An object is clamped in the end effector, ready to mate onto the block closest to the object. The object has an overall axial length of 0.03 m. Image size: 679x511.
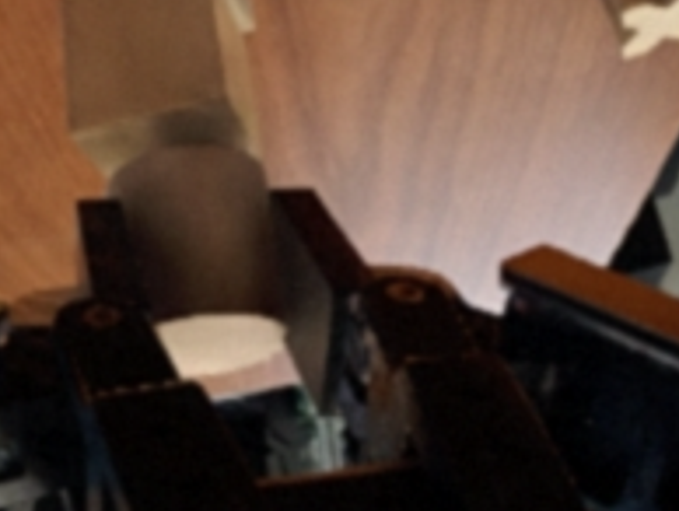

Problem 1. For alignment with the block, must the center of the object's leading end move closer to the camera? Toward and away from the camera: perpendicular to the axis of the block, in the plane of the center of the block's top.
No
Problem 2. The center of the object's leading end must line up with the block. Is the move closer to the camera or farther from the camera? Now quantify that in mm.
Farther, 2.6 mm
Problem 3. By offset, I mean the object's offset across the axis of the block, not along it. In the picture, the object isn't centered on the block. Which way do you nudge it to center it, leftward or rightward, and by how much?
Leftward, 1.8 mm
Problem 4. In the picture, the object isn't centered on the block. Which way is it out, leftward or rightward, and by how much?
Rightward, 1.8 mm
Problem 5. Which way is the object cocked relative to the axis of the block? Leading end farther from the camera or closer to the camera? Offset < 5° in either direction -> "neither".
neither
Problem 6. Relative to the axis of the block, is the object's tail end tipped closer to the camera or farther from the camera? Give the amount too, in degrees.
Closer, 3°
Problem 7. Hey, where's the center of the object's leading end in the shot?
[185, 185]
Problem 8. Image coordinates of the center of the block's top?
[171, 151]
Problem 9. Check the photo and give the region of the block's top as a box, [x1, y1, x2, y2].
[65, 94, 267, 200]
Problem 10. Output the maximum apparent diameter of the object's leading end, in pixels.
163 px
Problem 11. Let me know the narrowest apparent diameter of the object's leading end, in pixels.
79 px
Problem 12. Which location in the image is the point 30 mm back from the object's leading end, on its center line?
[205, 347]
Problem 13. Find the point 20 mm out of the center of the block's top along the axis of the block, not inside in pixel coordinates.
[183, 254]
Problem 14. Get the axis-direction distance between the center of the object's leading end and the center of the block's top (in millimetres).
8.3 mm
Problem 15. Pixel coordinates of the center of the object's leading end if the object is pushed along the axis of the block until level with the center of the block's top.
[180, 144]
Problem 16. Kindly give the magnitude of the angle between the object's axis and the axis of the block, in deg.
3°
